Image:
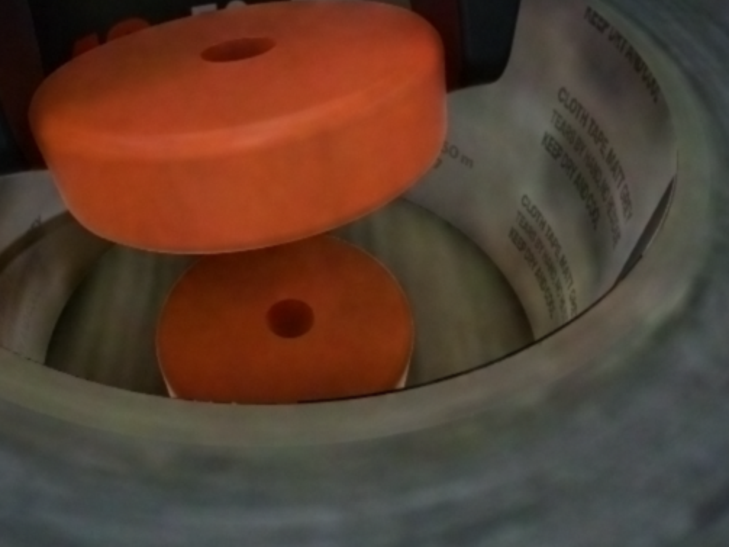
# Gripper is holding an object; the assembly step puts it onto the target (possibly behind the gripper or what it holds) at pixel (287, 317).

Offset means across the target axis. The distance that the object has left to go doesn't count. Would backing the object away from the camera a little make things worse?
No
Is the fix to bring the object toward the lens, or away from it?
Away from the lens, 4 mm.
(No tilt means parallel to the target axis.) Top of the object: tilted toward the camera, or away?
Away
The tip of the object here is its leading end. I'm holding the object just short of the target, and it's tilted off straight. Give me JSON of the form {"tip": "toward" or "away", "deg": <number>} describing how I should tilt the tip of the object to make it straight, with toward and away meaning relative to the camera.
{"tip": "away", "deg": 14}
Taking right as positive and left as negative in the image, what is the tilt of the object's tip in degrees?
8°
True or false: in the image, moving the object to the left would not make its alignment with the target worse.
False
